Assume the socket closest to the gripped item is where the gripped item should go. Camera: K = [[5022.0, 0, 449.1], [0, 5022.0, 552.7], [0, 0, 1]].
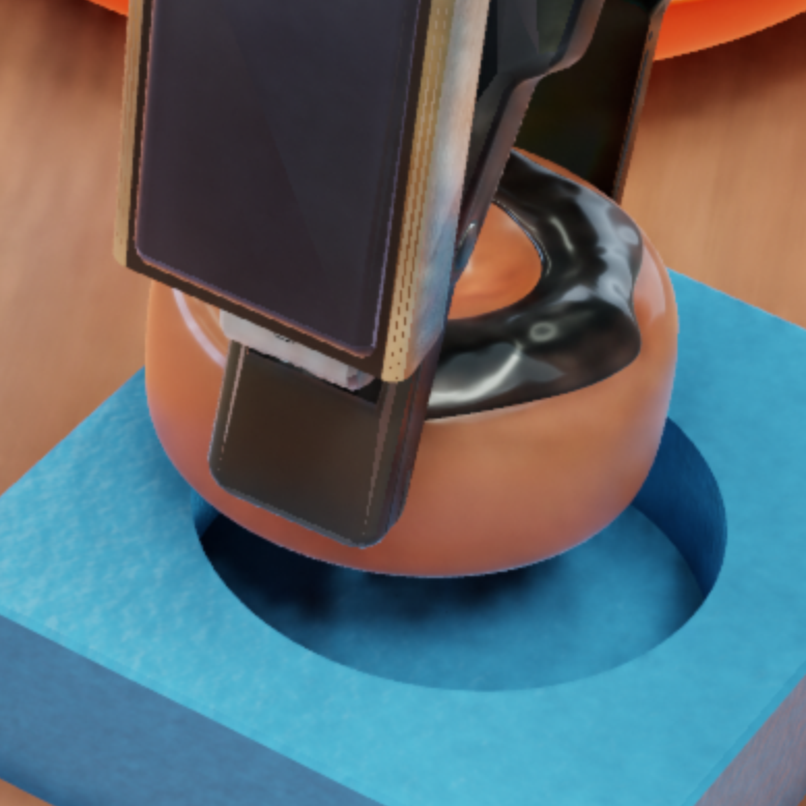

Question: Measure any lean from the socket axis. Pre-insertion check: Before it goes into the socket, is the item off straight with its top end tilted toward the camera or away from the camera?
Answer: Its top end is tilted 3° away from the camera.
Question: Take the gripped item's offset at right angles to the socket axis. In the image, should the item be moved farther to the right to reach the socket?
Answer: Yes
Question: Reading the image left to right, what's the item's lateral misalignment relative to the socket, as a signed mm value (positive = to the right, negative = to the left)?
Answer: -8 mm
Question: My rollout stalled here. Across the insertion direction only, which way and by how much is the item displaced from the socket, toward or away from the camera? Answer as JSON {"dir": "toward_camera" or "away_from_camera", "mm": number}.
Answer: {"dir": "away_from_camera", "mm": 11}
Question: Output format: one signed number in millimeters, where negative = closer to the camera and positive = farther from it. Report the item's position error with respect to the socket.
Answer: 11
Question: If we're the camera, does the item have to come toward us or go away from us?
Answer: toward us
